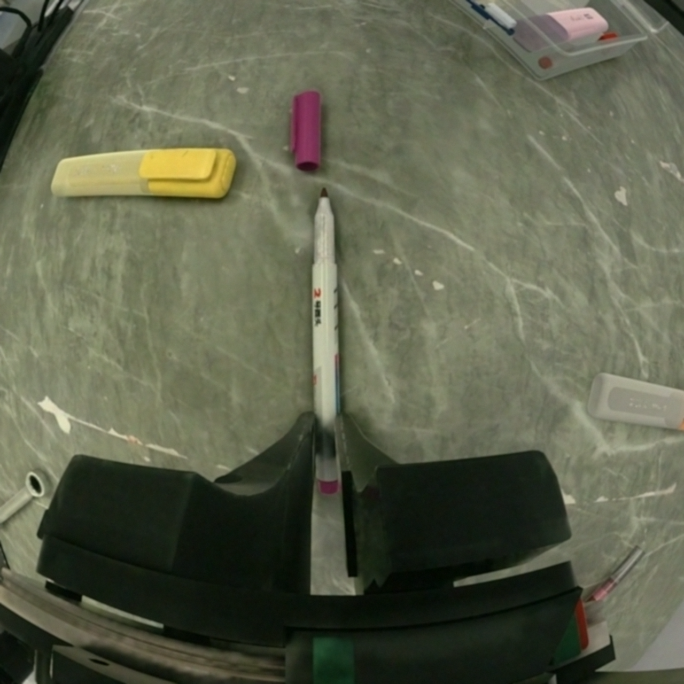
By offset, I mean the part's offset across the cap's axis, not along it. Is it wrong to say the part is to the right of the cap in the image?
No

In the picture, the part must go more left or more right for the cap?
More left
